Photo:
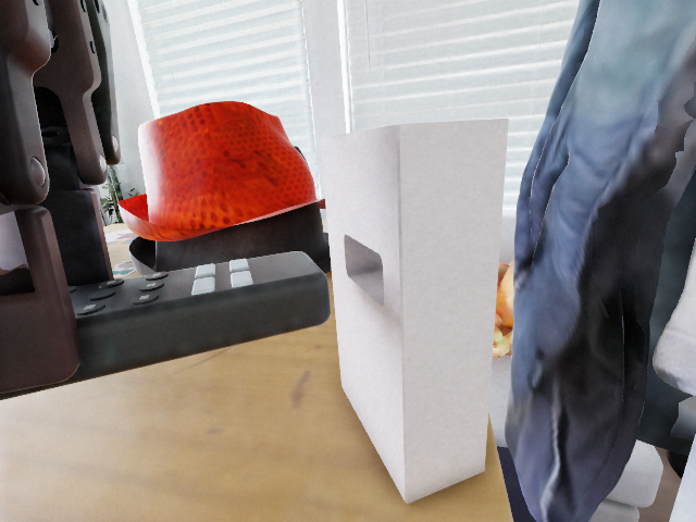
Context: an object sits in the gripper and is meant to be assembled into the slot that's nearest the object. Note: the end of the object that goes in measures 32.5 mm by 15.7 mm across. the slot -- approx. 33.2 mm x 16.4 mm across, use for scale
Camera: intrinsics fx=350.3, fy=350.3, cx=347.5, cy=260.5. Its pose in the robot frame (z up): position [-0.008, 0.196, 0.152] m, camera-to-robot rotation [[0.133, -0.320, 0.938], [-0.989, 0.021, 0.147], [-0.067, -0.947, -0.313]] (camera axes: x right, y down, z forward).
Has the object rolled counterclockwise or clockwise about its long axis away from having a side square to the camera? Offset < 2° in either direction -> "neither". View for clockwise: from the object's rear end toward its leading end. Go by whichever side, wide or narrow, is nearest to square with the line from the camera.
clockwise

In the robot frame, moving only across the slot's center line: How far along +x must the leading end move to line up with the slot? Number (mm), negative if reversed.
-3
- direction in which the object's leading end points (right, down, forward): [0.94, -0.17, 0.31]
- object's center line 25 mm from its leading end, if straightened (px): (239, 297)

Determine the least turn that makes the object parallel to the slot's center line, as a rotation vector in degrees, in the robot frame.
[0, 0, 0]

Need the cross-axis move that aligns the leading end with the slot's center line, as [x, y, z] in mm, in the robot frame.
[-2.7, -1.4, 3.6]

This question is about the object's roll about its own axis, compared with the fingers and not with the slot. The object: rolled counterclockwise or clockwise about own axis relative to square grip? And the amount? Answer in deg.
1° counterclockwise

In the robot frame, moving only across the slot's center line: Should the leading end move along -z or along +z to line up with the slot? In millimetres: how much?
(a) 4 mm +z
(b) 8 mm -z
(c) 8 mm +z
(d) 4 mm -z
a
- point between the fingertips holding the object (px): (54, 344)
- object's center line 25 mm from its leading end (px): (239, 297)

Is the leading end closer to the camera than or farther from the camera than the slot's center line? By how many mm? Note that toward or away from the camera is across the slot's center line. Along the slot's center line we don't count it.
4 mm farther

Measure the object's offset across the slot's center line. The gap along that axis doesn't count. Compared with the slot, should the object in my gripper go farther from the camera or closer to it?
It should go closer to the camera.
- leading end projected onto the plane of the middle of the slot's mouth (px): (358, 274)
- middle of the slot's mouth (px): (361, 266)
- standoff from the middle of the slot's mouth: 14 mm

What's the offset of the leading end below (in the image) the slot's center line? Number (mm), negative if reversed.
2

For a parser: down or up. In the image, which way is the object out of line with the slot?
down
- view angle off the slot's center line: 70°
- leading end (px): (319, 281)
